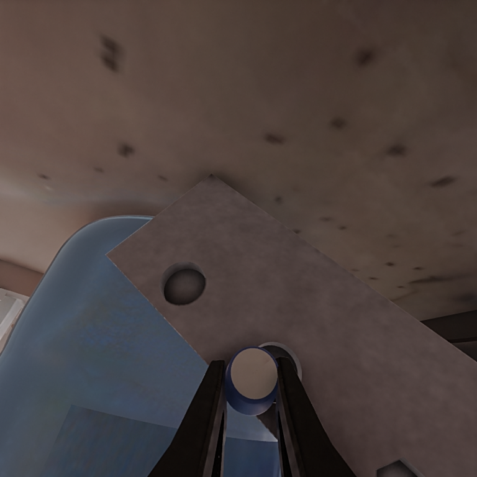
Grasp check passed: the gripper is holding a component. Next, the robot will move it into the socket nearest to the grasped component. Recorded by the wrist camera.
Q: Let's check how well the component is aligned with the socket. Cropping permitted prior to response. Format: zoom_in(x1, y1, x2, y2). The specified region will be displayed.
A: zoom_in(140, 267, 350, 477)
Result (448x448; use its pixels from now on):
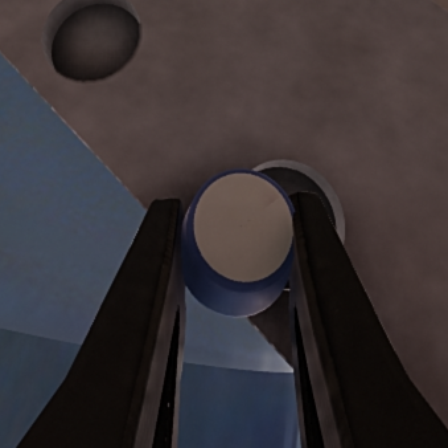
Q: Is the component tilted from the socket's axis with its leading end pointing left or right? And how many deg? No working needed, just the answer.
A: 3.5° left
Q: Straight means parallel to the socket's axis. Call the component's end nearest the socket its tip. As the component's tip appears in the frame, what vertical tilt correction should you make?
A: Tip tilted up
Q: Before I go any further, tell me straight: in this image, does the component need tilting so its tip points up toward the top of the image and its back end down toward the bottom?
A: Yes
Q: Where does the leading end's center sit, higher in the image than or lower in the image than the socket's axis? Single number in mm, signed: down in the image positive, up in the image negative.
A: 5.4
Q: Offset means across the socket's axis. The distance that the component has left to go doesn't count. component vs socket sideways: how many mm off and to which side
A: 11.0 mm, left
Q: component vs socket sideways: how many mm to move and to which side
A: 11.0 mm, right
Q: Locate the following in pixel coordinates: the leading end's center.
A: (234, 248)
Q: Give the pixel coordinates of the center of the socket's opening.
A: (286, 221)
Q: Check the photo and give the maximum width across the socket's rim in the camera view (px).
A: 132
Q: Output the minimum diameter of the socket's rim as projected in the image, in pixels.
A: 115
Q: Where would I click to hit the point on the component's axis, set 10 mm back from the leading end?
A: (240, 233)
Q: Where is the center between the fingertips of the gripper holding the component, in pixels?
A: (235, 216)
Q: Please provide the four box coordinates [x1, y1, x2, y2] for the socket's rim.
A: [227, 159, 345, 290]
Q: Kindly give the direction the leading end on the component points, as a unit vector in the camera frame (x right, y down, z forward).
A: [-0.05, 0.65, 0.76]
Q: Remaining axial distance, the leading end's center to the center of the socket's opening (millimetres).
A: Can't tell exactly when looking along the axis: about 11 to 25 mm. A look from the side would help.
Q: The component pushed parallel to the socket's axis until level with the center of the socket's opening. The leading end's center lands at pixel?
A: (231, 252)
